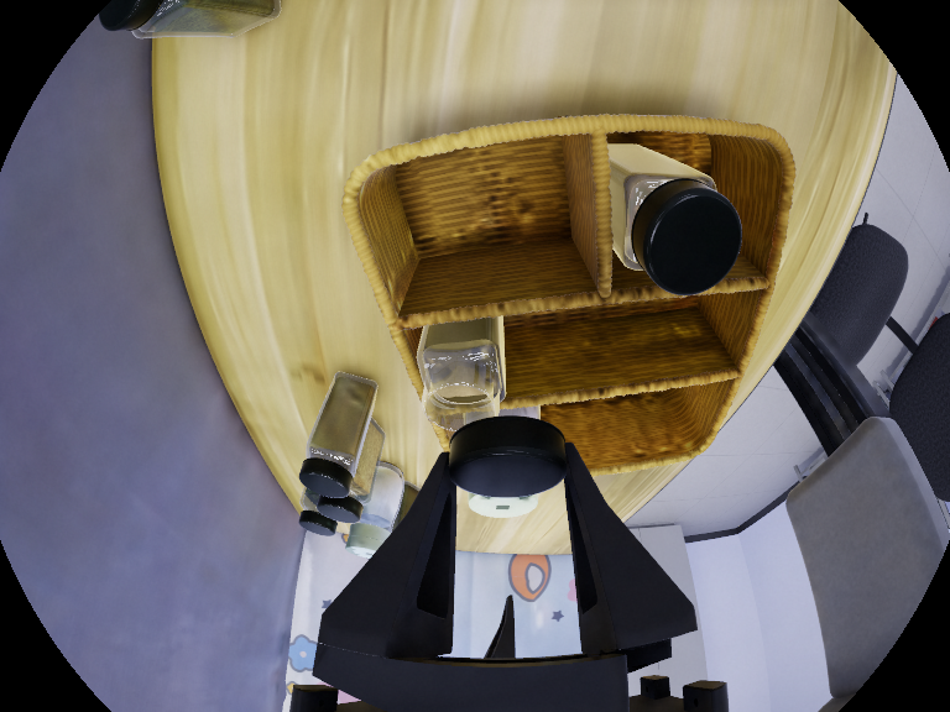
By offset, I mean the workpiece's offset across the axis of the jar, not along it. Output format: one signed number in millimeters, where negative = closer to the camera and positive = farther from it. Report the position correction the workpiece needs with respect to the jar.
18.0

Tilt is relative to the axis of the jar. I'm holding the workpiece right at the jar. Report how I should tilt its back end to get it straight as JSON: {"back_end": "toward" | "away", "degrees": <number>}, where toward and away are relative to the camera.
{"back_end": "toward", "degrees": 6}

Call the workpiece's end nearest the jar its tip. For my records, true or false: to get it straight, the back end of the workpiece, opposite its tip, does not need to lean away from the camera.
True

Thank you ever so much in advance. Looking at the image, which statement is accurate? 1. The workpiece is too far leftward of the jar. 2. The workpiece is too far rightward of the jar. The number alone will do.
2

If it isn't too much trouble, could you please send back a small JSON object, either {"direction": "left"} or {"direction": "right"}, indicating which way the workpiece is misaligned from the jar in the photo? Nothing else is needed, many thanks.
{"direction": "right"}

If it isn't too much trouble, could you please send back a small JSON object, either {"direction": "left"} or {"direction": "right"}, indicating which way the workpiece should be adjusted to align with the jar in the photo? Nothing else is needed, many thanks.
{"direction": "left"}
